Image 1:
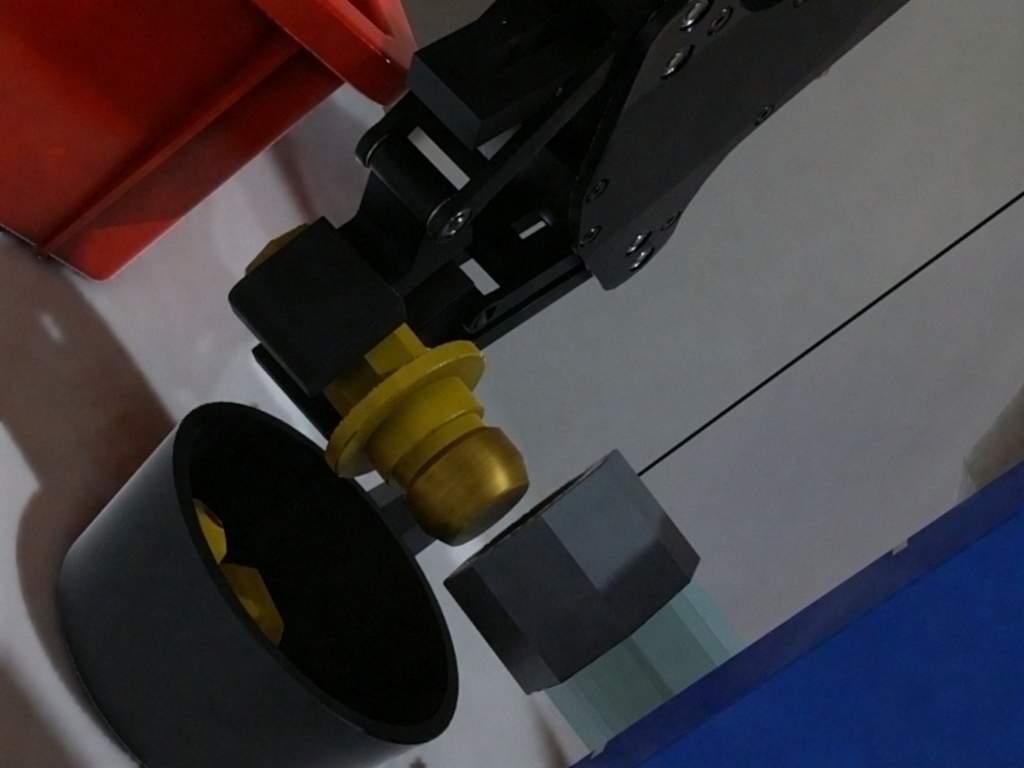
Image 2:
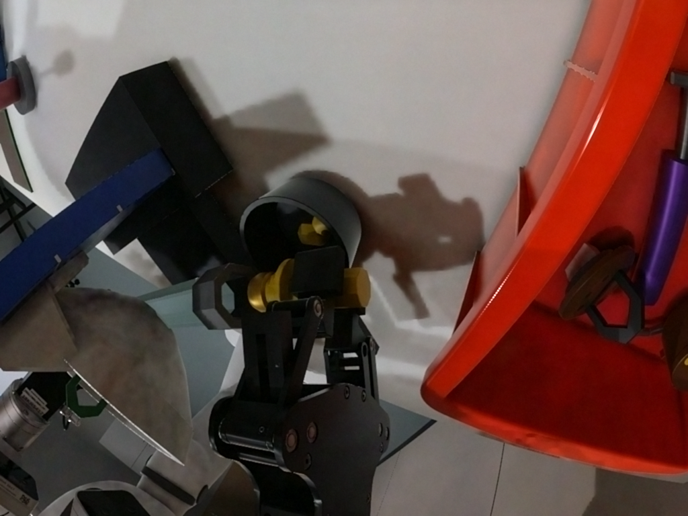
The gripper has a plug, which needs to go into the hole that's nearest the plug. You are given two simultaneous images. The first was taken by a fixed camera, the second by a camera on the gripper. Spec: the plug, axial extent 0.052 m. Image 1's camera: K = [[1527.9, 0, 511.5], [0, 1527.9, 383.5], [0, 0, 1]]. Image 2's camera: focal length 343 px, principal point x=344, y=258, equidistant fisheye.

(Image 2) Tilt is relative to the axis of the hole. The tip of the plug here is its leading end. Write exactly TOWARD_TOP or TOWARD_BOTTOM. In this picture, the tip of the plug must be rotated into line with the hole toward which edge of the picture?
TOWARD_BOTTOM
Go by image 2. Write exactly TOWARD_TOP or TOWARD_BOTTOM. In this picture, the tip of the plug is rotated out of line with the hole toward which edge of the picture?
TOWARD_TOP
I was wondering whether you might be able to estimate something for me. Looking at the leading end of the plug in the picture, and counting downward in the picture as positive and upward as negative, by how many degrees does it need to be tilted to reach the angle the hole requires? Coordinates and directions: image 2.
+6°
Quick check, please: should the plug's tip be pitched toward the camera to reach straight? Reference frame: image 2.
No
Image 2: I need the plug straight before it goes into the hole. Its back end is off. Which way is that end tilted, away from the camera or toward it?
Away from the camera.
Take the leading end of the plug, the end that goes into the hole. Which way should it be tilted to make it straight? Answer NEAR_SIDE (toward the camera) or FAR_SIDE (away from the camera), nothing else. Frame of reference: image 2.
FAR_SIDE
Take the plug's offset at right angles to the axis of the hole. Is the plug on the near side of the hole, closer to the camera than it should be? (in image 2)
No
